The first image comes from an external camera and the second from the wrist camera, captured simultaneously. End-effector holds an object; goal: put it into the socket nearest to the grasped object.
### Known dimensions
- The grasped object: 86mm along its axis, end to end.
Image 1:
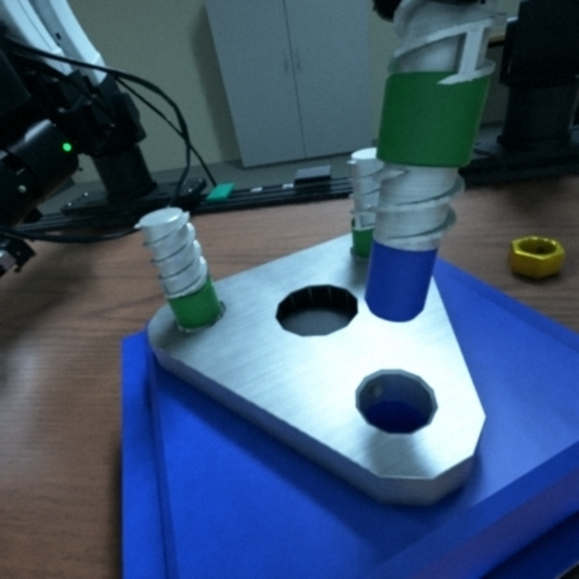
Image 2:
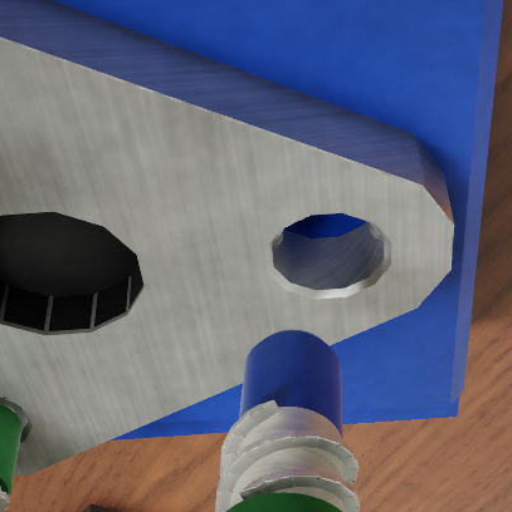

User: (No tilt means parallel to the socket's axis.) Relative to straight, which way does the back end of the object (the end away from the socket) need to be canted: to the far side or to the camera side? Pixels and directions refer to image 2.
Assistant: Far side
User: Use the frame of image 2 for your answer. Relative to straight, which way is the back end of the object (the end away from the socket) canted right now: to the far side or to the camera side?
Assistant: Camera side
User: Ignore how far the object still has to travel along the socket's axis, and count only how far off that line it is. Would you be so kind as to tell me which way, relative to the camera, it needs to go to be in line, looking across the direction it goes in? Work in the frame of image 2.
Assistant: Away from the camera
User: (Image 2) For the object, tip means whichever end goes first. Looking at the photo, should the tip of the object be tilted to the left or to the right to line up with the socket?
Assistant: To the left.
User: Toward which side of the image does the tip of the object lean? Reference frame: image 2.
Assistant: Right
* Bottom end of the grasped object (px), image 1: (391, 311)
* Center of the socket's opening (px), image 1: (394, 398)
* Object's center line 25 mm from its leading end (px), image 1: (409, 221)
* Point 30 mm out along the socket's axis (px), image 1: (395, 321)
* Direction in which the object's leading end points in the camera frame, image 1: [-0.04, 0.89, 0.45]
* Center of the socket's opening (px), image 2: (328, 257)
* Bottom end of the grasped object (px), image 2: (293, 359)
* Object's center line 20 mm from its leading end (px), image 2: (289, 444)
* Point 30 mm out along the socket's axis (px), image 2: (340, 391)
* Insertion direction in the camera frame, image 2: [-0.04, -0.72, 0.69]
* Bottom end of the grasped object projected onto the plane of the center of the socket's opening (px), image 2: (287, 243)
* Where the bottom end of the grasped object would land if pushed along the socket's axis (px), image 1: (392, 375)
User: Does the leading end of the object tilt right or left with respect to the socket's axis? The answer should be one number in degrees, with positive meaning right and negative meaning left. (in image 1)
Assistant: -9
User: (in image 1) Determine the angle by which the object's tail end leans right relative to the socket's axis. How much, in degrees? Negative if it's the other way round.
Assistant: 9
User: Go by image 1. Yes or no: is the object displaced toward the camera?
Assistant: No
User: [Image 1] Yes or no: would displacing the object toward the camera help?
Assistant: Yes
